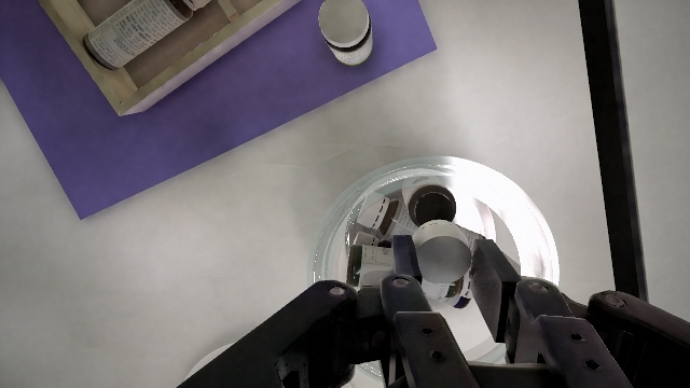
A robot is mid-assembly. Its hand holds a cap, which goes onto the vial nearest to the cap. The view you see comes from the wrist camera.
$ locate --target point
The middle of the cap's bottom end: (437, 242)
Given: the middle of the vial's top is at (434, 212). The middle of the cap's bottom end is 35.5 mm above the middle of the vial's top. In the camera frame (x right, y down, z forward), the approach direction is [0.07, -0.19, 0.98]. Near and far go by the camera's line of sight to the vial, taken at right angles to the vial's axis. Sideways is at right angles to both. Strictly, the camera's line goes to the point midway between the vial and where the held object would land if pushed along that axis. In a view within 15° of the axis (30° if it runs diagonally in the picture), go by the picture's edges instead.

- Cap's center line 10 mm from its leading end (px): (441, 255)
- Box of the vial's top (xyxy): [415, 194, 454, 231]
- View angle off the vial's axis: 15.3°
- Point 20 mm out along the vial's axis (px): (440, 223)
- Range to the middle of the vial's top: 21.0 cm
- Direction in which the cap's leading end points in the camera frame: [0.06, -0.40, 0.92]
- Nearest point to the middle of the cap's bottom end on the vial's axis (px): (446, 233)
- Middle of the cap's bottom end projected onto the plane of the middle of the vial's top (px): (427, 220)
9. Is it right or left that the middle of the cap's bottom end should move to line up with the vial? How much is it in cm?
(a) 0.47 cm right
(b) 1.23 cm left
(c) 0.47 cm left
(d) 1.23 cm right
a
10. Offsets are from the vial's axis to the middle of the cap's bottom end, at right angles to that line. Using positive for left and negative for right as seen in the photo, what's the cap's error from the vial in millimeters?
+4.7 mm
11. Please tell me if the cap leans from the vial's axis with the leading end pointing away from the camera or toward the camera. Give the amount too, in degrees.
11.3° toward
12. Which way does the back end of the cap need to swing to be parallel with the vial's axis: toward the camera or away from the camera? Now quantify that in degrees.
11.3° toward
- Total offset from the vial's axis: 0.50 cm
